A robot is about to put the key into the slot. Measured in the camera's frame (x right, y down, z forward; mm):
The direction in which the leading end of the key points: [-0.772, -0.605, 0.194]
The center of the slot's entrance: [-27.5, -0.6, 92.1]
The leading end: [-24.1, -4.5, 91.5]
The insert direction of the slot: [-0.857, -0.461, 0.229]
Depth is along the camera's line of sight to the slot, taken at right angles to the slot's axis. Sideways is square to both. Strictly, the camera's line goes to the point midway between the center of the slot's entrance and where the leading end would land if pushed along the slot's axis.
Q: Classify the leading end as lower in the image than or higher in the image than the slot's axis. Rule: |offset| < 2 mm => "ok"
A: Higher

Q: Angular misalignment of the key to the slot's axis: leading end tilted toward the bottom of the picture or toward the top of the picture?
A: Up

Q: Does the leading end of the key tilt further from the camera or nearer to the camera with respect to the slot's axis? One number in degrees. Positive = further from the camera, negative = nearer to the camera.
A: -3.0
